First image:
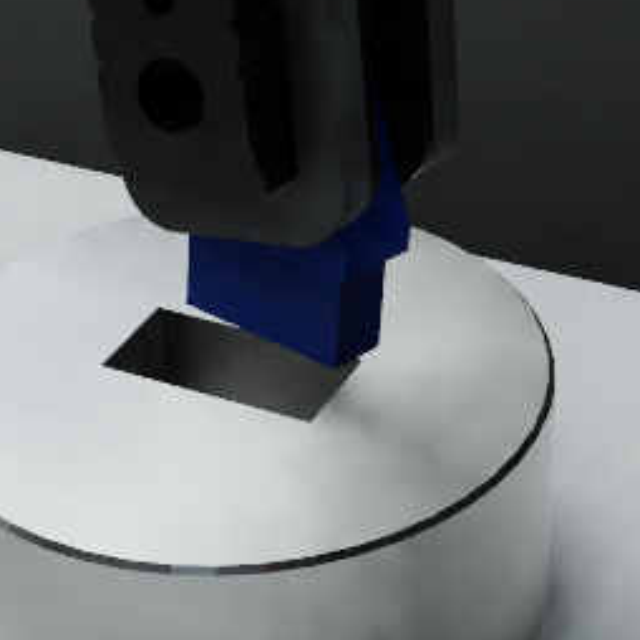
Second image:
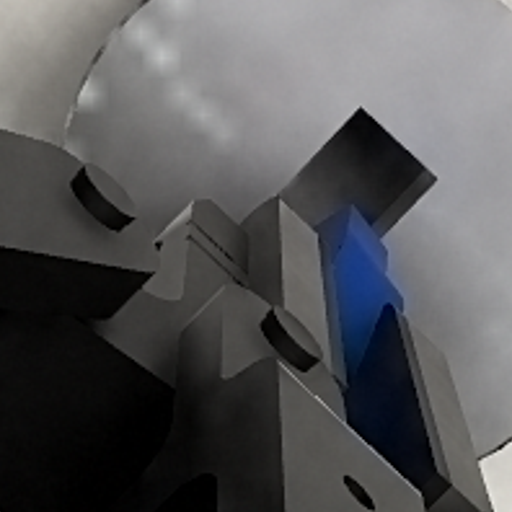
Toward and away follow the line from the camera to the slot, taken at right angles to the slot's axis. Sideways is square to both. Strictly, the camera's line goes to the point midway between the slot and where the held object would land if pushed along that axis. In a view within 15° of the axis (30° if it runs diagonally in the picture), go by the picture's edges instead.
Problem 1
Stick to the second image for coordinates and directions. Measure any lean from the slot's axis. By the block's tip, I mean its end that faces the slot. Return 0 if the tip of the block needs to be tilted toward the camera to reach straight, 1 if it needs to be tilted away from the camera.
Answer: 1

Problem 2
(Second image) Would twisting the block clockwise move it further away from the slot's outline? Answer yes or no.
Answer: Yes

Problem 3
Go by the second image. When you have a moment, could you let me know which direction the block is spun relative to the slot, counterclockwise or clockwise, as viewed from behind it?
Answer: Clockwise

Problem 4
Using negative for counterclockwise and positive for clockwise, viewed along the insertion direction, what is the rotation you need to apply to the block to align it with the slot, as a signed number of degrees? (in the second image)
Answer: -13°

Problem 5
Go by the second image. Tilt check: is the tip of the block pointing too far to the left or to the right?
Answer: left

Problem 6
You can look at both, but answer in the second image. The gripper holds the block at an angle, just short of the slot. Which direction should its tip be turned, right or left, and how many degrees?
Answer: Right, 7 degrees

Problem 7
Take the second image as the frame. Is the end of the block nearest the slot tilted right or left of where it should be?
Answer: left

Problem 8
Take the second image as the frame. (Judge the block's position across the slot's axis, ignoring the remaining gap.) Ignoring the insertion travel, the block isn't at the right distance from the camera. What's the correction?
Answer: Bring it closer to the camera.

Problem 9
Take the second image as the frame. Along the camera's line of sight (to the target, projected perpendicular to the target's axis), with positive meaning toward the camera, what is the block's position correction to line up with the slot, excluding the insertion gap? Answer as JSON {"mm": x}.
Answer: {"mm": 5.0}
